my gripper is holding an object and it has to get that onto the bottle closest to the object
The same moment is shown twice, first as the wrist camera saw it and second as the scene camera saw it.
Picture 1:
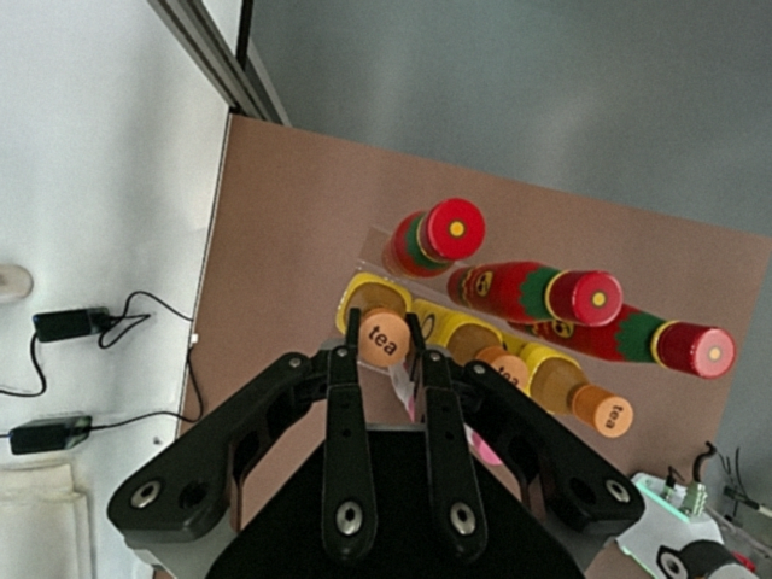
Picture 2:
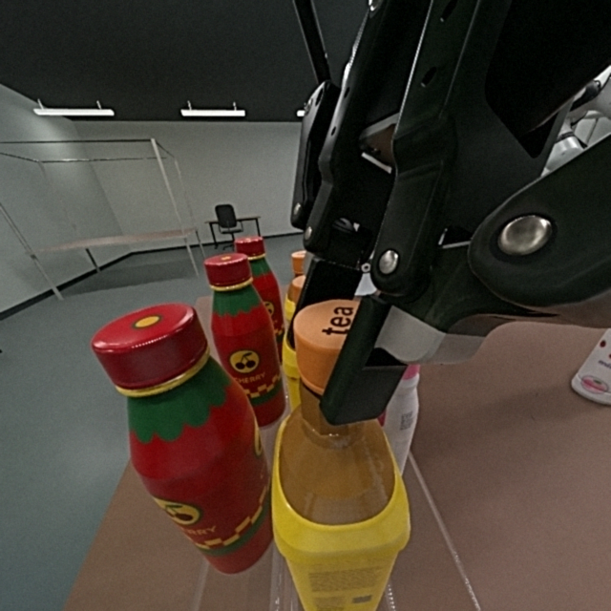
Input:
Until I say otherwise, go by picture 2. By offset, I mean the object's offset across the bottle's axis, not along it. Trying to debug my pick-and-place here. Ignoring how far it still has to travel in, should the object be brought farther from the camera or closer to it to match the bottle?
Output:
Closer

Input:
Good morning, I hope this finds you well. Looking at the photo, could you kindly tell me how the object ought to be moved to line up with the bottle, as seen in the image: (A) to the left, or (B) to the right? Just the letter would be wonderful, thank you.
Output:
A

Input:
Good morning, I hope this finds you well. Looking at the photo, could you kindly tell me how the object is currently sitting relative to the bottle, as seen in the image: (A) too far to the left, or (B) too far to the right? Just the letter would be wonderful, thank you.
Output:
B
